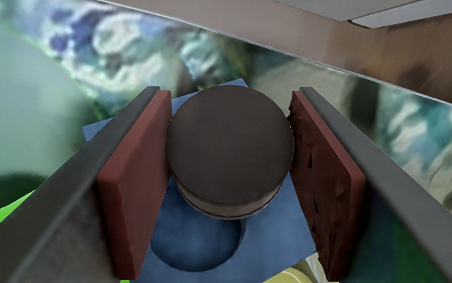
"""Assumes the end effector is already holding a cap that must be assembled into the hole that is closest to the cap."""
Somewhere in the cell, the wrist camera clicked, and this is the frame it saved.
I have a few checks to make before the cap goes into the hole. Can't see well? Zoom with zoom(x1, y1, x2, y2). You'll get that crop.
zoom(80, 53, 310, 283)
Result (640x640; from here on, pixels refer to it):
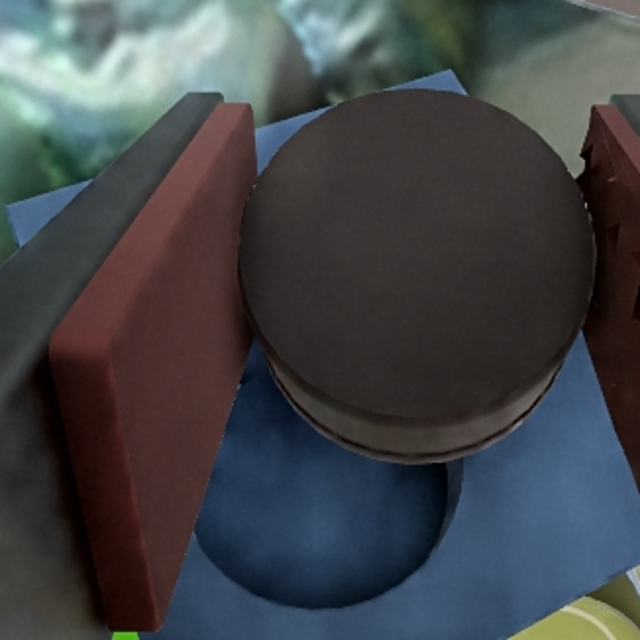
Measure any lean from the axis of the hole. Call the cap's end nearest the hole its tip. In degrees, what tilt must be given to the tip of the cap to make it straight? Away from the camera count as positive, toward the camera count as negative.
-9°
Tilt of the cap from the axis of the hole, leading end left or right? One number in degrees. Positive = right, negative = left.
5
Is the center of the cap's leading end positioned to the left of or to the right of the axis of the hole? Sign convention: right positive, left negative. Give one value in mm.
6.8
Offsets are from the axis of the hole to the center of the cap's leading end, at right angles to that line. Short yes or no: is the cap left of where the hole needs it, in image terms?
No
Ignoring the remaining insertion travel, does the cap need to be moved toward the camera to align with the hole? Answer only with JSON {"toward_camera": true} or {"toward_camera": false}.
{"toward_camera": true}
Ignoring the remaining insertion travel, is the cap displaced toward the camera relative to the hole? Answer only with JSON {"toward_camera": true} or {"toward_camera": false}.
{"toward_camera": false}
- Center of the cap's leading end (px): [414, 308]
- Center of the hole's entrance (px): [323, 455]
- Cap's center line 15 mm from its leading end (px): [415, 258]
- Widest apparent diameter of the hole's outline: 288 px
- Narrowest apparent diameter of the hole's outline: 282 px
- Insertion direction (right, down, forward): [-0.11, 0.49, 0.86]
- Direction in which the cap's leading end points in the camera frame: [0.00, 0.38, 0.93]
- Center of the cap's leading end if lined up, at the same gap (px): [328, 405]
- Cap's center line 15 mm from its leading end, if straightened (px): [434, 239]
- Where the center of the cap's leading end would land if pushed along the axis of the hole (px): [397, 369]
